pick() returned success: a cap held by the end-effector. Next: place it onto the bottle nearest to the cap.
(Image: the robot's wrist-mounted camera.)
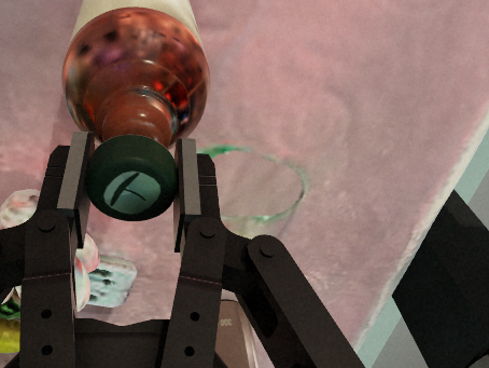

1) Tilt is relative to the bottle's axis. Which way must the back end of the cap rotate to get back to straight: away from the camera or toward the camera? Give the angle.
Toward the camera, 2°
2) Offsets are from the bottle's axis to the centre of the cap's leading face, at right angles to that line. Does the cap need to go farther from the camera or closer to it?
Closer to the camera, by 5.1 mm.
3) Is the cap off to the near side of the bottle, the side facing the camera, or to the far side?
far
